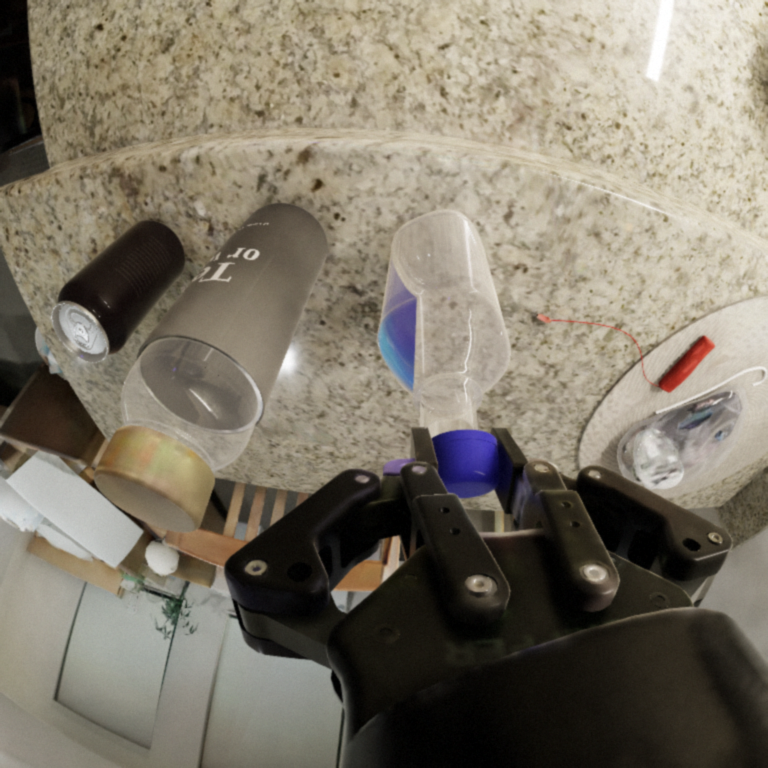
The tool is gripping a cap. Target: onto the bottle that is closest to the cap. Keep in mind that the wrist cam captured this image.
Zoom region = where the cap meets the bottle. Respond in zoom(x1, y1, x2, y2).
zoom(380, 340, 540, 500)
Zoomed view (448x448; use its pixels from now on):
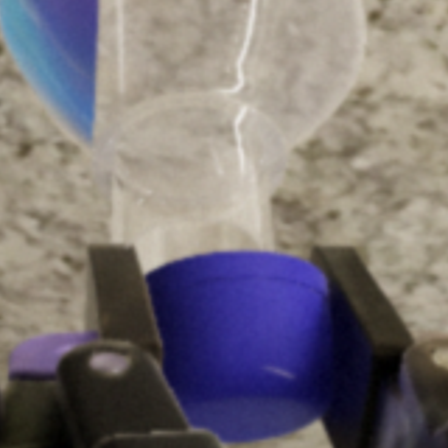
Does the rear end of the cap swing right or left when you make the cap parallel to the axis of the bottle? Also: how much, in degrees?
1° left
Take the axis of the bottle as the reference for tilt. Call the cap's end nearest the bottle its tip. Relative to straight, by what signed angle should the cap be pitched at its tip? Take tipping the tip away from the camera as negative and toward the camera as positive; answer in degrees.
-12°
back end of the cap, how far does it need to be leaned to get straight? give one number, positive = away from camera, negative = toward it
-12°
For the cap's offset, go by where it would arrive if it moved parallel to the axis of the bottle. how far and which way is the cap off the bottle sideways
5.1 mm right
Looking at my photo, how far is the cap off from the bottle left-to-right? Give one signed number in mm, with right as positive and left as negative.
+5.1 mm
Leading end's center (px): (227, 293)
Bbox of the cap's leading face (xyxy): [127, 249, 326, 331]
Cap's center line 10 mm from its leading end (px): (231, 356)
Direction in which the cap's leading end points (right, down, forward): [0.03, -0.84, 0.54]
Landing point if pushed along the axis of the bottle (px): (226, 264)
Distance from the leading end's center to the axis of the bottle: 5.1 mm
